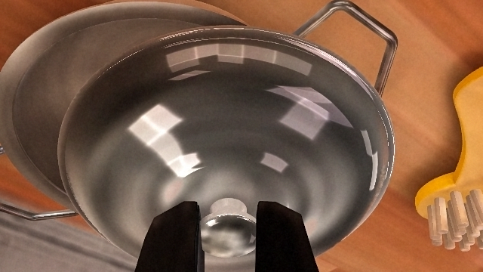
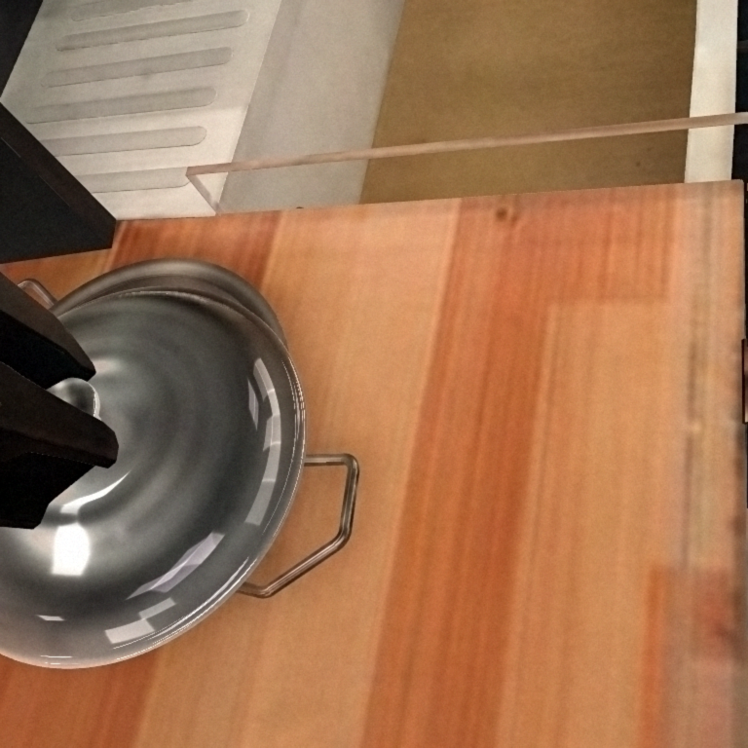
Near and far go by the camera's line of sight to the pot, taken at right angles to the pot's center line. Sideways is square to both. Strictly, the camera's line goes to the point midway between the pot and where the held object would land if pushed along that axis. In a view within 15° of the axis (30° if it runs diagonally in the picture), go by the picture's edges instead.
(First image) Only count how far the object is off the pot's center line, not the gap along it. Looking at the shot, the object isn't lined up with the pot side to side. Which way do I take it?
Left

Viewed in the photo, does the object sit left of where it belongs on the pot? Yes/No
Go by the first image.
No

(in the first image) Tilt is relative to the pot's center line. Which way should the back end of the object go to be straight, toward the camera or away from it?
Away from the camera, by 6°.

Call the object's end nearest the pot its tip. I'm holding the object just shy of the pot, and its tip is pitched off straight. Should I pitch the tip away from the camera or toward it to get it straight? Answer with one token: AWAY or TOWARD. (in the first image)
TOWARD

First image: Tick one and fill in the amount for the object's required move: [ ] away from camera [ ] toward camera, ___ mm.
Away from camera, 3 mm

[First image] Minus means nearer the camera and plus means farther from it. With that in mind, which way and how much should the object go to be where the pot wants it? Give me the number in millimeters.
+3 mm

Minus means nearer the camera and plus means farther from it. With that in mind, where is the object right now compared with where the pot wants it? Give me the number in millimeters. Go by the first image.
-3 mm
